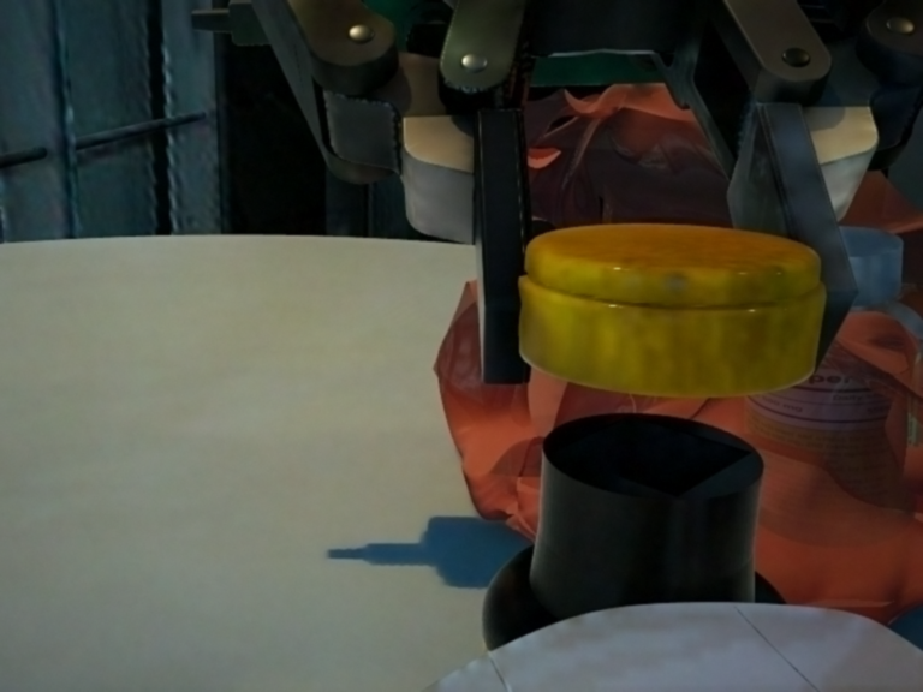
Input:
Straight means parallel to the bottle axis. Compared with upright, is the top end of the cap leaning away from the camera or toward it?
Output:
away
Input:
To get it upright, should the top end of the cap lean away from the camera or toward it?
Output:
toward
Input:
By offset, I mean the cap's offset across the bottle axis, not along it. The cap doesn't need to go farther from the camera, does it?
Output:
Yes, it does.
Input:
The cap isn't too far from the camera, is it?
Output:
No, it isn't.
